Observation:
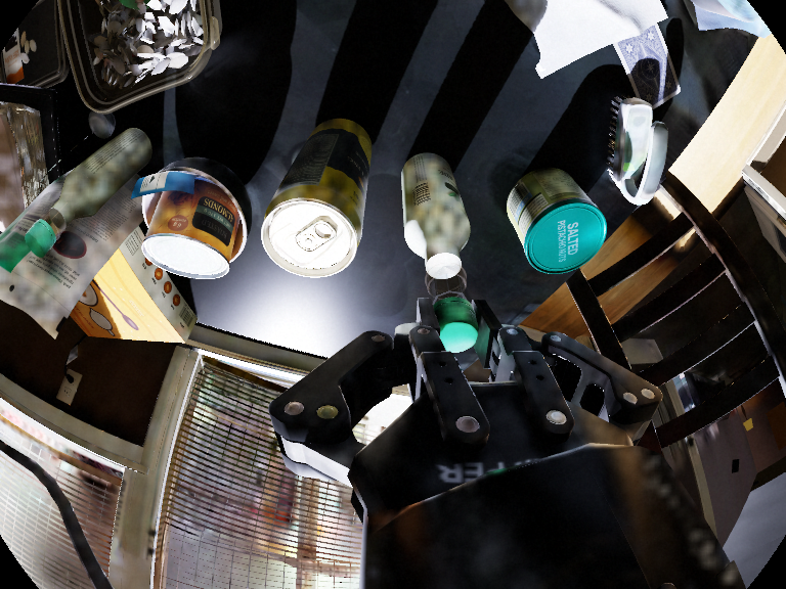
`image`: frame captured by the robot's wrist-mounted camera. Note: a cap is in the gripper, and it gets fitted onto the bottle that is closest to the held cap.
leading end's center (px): (451, 314)
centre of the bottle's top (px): (449, 302)
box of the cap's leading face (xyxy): [428, 296, 473, 330]
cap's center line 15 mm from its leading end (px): (454, 334)
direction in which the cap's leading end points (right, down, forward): [0.02, -0.64, 0.77]
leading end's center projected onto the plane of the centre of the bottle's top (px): (449, 300)
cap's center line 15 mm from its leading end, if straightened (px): (454, 337)
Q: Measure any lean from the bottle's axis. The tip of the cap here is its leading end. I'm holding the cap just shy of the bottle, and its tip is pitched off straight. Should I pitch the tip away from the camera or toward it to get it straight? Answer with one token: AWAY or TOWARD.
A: TOWARD
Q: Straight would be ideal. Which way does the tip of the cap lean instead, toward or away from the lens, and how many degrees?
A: Away from the lens, 8°
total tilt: 8°
